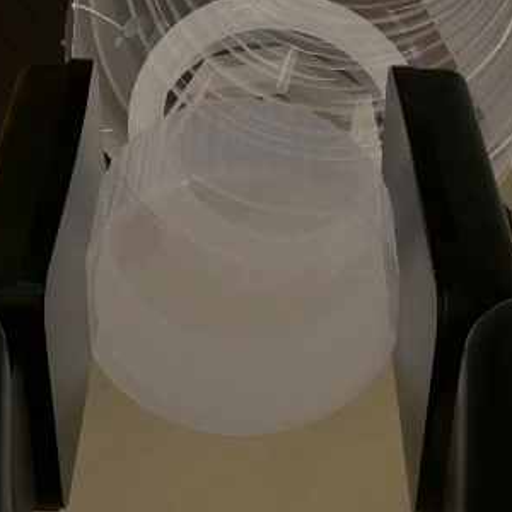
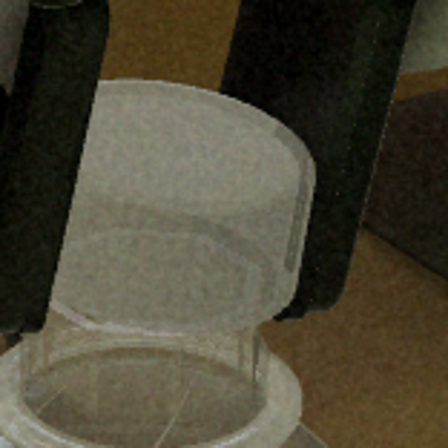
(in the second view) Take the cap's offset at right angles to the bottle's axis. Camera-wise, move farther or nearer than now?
Farther
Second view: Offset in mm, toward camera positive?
3.0 mm
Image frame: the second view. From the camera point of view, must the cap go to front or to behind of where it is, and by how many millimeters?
To behind, 3.0 mm
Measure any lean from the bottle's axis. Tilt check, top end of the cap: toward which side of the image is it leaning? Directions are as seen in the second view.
Right
